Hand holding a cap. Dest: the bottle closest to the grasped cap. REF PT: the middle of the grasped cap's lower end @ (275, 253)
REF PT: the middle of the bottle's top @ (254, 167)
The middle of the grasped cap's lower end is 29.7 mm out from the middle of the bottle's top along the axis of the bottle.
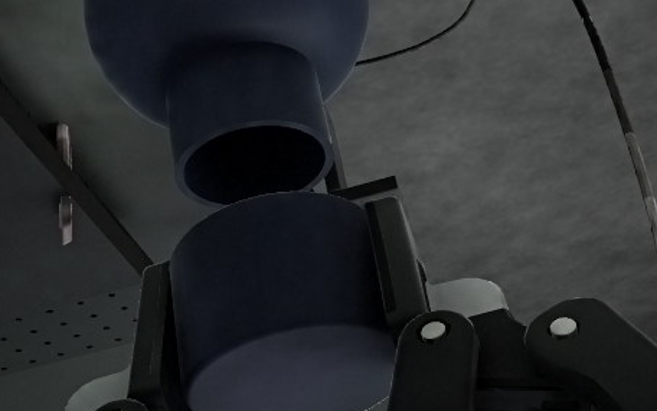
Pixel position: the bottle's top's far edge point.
(261, 208)
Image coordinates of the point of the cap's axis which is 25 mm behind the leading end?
(297, 368)
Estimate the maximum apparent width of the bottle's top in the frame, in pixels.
160 px
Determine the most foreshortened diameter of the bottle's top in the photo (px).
86 px
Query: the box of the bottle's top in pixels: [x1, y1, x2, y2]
[174, 119, 333, 209]
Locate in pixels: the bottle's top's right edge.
(334, 154)
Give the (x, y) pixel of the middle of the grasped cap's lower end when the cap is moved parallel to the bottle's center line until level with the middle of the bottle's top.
(254, 130)
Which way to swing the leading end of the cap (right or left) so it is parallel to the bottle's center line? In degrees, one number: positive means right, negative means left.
1
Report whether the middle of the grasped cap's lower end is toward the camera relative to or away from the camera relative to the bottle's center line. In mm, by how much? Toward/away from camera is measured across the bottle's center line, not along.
Toward, 14 mm
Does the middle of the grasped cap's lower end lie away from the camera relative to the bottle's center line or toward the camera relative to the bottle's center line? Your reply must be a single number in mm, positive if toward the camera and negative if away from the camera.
14
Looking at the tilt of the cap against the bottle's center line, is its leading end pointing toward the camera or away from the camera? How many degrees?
Away, 5°
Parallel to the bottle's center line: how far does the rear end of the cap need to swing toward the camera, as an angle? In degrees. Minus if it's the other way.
-5
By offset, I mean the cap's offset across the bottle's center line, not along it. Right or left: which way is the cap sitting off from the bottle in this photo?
right
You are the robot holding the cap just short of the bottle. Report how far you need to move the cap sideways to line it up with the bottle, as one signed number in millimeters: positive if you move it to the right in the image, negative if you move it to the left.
-1 mm
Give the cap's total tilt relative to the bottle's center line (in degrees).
5°
